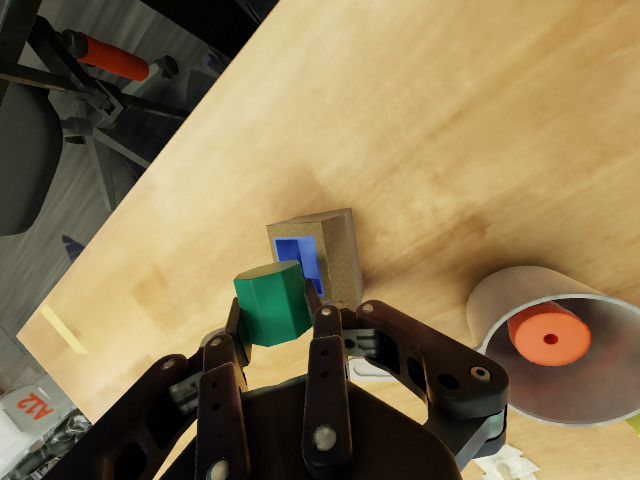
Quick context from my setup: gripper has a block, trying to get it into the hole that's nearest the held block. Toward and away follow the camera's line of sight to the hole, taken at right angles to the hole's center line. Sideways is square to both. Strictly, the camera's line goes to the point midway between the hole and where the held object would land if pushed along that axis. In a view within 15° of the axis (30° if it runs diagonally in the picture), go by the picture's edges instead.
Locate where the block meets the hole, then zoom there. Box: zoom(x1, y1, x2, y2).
zoom(230, 190, 400, 360)
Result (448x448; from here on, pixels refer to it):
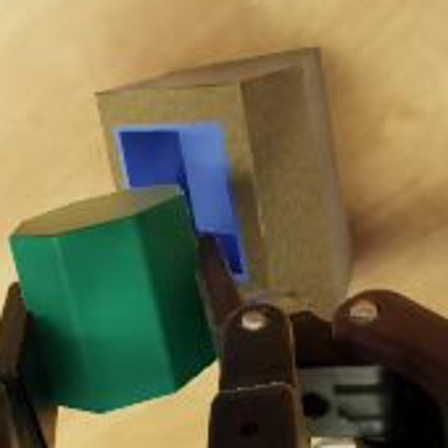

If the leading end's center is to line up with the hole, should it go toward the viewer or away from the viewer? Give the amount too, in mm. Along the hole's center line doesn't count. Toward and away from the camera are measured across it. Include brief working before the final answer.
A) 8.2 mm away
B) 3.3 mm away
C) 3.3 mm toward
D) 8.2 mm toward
Leading end at x=173, y=258, hole at x=177, y=199
Gap along the axis ≈ 15.9 mm
Pushed straight in, it lands at x=216, y=235
Its miss has a component of 19.8 px toward the viewer
Scale that way ≈ 2.42 px/mm
Offset = 19.8 / 2.42 = 8.2 mm
Answer: A

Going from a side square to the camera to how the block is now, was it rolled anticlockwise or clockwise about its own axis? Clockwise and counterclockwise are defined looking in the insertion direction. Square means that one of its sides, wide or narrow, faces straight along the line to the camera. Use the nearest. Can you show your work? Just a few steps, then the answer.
Across its leading end, its midline runs from x=155, y=184 to x=190, y=329
Square to the camera, that would run from x=138, y=191 to x=209, y=326
So it's rolled about 20° clockwise
Answer: clockwise

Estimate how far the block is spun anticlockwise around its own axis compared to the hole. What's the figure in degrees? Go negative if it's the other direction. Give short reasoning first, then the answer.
Across its leading end, its midline runs from x=155, y=184 to x=190, y=329
Matched to the hole, that would run from x=160, y=184 to x=185, y=328
So it's rolled about 5° anticlockwise
Answer: 5

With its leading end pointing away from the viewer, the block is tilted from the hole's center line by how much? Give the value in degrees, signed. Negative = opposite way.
6

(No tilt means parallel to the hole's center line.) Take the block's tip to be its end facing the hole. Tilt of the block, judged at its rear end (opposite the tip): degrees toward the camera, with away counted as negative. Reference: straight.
6°

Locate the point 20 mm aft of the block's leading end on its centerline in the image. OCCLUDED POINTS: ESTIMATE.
x=114, y=290

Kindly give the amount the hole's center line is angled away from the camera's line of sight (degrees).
51

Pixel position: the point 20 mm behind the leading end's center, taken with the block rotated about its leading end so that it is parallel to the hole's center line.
x=109, y=291

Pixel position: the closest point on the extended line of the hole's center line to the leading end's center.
x=133, y=218

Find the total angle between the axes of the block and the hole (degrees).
6
